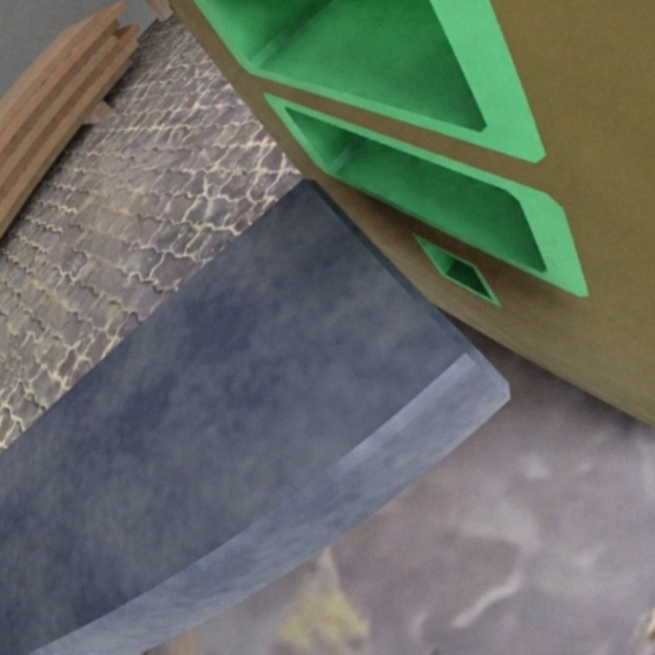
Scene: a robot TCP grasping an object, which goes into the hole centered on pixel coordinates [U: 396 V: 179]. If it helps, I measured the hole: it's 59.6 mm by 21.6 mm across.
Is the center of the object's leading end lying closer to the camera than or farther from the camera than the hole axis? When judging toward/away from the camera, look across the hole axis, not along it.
farther
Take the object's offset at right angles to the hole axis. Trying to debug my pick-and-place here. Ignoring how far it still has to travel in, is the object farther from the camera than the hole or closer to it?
Farther
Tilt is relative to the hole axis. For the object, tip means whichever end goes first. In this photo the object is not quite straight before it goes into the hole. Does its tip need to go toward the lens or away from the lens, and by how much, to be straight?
Away from the lens, 8.9°
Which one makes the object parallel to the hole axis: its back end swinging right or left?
right
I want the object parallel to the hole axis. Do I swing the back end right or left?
right
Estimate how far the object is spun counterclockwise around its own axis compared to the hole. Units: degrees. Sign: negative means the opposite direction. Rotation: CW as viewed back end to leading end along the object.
0.9
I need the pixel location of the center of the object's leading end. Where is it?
(398, 270)
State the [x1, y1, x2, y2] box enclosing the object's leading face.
[306, 170, 519, 394]
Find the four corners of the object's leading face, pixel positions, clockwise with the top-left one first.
(306, 170), (480, 351), (519, 394), (353, 224)
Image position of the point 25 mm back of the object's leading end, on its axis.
(296, 360)
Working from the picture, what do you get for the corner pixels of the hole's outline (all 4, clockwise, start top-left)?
(281, 104), (516, 193), (550, 276), (331, 171)
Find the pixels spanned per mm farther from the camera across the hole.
1.7
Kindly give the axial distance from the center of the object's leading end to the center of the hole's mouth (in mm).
11.4
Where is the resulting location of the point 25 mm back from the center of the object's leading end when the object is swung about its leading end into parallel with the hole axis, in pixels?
(307, 376)
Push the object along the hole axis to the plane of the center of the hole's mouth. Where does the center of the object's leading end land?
(437, 223)
